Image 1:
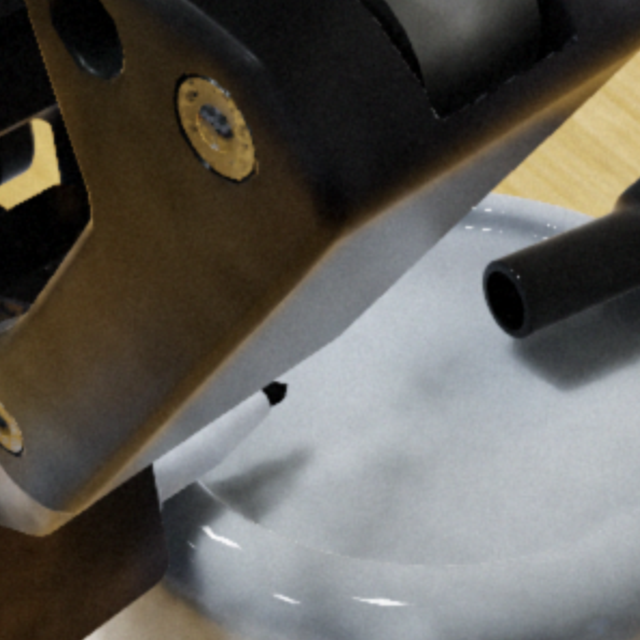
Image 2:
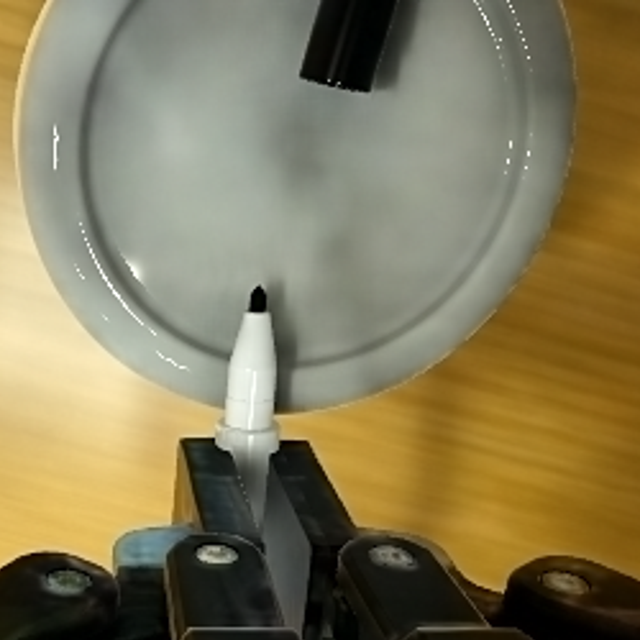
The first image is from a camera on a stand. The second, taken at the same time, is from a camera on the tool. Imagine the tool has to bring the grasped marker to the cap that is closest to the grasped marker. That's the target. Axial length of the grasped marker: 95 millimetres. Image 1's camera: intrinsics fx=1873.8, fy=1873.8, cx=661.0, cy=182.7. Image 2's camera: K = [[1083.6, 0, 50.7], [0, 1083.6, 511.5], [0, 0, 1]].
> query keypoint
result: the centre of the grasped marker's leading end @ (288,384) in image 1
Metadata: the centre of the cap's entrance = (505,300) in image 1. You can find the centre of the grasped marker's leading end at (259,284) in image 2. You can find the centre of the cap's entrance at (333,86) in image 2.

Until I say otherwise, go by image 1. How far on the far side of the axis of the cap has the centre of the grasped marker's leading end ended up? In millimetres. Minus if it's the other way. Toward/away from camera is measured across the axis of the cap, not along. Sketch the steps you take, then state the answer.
Image 1: leading end at (288,384), cap at (505,300)
Image 2: leading end at (259,284), cap at (333,86)
Let g be the gap along the axis, d the offset away from image 1's camera, and s the offset downward in image 1
s ≈ -0.9 mm
In image 1 it looks 25.4 mm out along the axis: 0.87 g + 0.49 d = 25.4
In image 2 it looks -2.3 mm across the axis (right is positive): -0.86 d + 0.51 s = -2.3
Solving: g = 28.0 mm, d = 2.1 mm
=> 2.1

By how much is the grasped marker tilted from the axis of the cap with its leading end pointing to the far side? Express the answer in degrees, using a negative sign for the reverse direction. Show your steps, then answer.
If it were straight, the grasped marker would be seen about 68° from end-on
It's seen about 59° from end-on
Its back end leans 68 - 59 = 9° to the near side, so its leading end points to the far side
=> 9

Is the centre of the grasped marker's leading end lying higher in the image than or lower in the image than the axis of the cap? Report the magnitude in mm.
0.9 mm higher
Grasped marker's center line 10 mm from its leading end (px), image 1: (216,427)
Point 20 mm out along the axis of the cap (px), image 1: (360,362)
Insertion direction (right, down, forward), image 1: [0.76, -0.31, 0.57]
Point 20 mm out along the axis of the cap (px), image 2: (290,234)
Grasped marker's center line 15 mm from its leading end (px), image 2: (251,384)
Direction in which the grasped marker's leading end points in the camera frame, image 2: [0.01, -0.93, -0.37]
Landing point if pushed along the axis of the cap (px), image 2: (316,82)
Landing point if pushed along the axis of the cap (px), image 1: (494,297)

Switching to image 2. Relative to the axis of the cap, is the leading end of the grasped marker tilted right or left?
Left

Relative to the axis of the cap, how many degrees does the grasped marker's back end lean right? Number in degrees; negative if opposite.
11
